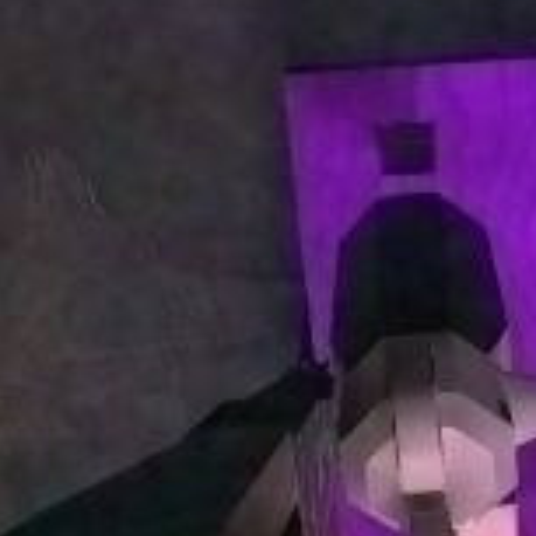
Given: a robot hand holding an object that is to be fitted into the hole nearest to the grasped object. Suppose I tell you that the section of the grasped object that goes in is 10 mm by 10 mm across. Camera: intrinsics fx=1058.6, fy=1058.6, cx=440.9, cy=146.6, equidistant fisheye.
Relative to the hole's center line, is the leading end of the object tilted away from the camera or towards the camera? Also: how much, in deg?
away, 1°
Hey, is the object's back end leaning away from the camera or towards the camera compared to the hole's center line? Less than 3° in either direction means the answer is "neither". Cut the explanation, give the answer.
neither
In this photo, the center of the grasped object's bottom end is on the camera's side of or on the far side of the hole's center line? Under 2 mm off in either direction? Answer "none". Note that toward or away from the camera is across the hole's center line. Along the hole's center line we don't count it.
far side
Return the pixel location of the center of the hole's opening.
[408, 149]
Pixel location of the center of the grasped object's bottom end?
[411, 209]
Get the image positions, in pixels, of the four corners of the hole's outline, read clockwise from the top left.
[378, 124], [434, 121], [437, 173], [382, 176]
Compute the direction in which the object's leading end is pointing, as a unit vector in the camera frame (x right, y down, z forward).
[-0.05, -0.34, 0.94]
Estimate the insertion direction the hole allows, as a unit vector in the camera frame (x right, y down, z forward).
[-0.06, -0.35, 0.93]
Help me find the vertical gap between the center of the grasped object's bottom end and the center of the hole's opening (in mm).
17 mm
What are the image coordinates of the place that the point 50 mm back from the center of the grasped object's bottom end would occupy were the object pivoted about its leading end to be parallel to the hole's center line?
[421, 341]
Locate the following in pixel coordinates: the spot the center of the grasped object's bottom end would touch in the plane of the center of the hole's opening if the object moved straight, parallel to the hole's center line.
[409, 177]
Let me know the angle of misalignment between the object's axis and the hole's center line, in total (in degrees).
1°
